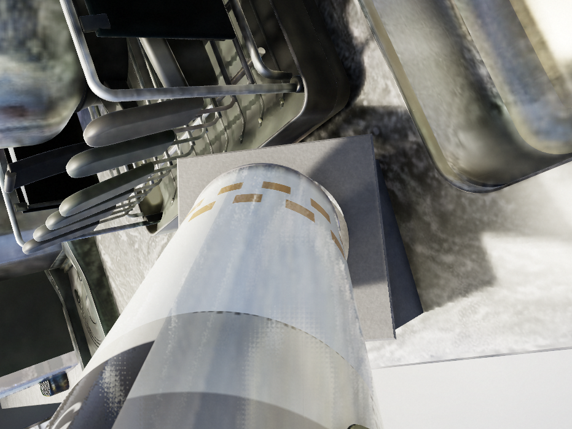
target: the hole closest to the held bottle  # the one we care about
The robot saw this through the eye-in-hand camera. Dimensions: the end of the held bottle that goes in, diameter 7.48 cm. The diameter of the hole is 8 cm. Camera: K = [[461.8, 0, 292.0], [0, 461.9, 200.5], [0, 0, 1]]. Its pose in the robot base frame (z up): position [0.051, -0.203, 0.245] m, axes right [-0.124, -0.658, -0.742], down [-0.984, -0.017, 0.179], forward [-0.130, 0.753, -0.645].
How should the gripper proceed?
Tilt the held bottle's rear end 7 degrees to the left and 30 degrees toward the top of the picture, pivoting on its leading end. Then guide it straight in.
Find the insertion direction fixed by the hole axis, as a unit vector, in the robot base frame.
[-0.34, 0.62, -0.71]
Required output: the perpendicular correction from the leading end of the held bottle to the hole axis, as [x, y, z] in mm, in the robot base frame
[-0.4, -0.4, -0.2]
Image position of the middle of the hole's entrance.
[273, 242]
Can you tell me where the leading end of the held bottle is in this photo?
[264, 236]
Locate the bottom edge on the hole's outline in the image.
[273, 319]
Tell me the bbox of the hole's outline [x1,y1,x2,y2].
[202, 170, 348, 318]
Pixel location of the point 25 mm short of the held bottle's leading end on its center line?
[260, 258]
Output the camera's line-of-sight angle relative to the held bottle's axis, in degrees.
23 degrees
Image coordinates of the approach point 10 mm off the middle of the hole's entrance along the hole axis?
[270, 240]
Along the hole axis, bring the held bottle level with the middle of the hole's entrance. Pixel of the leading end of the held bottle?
[273, 241]
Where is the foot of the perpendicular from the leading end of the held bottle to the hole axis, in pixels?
[265, 237]
